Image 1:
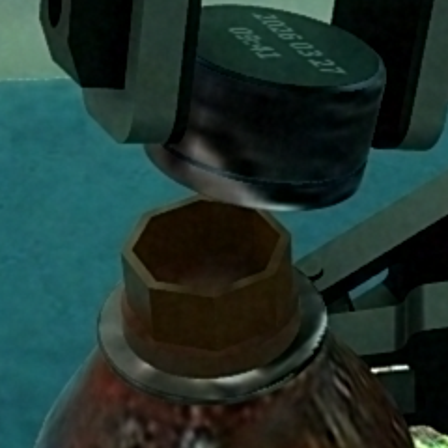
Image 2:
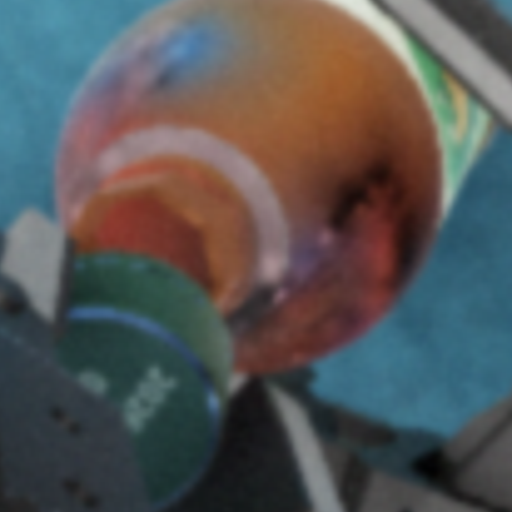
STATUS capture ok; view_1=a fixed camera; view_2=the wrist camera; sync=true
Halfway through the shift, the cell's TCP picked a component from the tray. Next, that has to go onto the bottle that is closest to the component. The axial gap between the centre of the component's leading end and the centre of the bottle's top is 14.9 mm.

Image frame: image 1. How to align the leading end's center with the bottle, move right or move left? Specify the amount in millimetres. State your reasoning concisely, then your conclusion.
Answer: Leading end at x=252, y=156, bottle at x=205, y=241
Gap along the axis ≈ 14.9 mm
Pushed straight on, it lands at x=255, y=248
Its miss has a component of 49.8 px right
Scale that way ≈ 7.37 px/mm
Offset = 49.8 / 7.37 = 6.8 mm
Answer: 6.8 mm left
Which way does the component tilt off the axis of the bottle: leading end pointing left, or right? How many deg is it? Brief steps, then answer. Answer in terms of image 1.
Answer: Leading end at x=252, y=156
10 mm back along its center line: x=267, y=84
If it were straight, that would be at x=250, y=88
The difference has a component of 17.2 px right
At about 8.1 px/mm, that's 17.2 / 8.1 = 2.1 mm
Its tail end leans asin(2.1 / 10) = 12° that way, so its leading end points left
Answer: 12 degrees left
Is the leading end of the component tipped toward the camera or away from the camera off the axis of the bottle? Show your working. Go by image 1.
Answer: If it were straight, the component would be seen about 57° from end-on
It's seen about 65° from end-on
Its tail end leans 65 - 57 = 8° away from the camera, so its leading end points toward the camera
Answer: toward
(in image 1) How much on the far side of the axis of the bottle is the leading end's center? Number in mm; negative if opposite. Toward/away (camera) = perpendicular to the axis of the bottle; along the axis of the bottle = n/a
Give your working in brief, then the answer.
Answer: Image 1: leading end at x=252, y=156, bottle at x=205, y=241
Image 2: leading end at x=116, y=356, bottle at x=140, y=268
Let g be the gap along the axis, d the offset away from image 1's camera, and s the offset to the right in image 1
s ≈ 6.8 mm
In image 1 it looks 10.5 mm out along the axis: 0.8 g + 0.6 d - 0.02 s = 10.5
In image 2 it looks 9.3 mm out along the axis: 0.43 g - 0.89 d + 0.17 s = 9.3
Solving: g = 14.8 mm, d = -2.0 mm
Answer: -2.0
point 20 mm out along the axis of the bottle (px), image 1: x=197, y=116
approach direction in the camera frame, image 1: [0.03, 0.82, 0.57]
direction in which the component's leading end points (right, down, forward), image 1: [-0.18, 0.88, 0.45]
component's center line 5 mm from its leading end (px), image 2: x=111, y=375
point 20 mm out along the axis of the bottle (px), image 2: x=86, y=315
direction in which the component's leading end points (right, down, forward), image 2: [0.17, -0.30, 0.94]
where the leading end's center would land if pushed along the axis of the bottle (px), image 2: x=154, y=318
